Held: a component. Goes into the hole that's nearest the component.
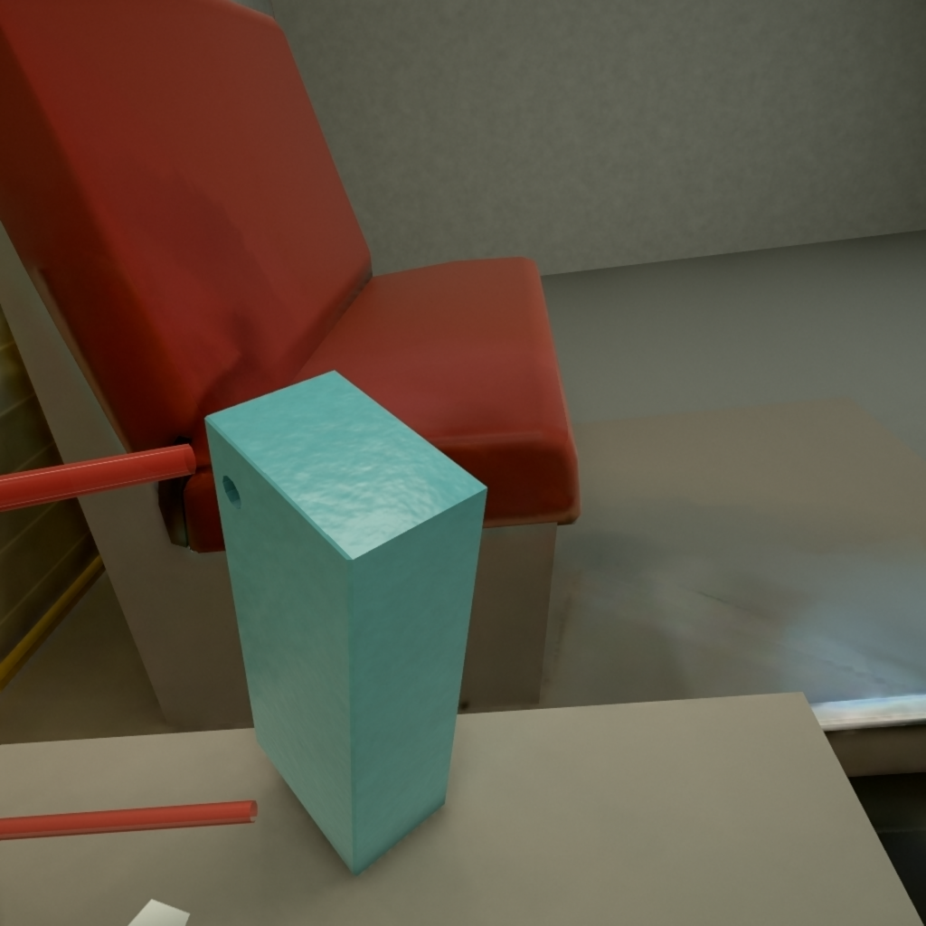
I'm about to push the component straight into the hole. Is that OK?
No. Tilt the component's rear end 11° toward the bottom of the picture and 4° to the far side, pivoting on its leading end. Move the component 8.3 mm toward the bottom of the picture and 5.2 mm to the far side. Then push it straight in.
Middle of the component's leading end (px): (189, 459)
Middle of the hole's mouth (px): (231, 492)
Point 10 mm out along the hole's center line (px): (180, 514)
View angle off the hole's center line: 72°
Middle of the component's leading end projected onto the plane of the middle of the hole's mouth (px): (221, 446)
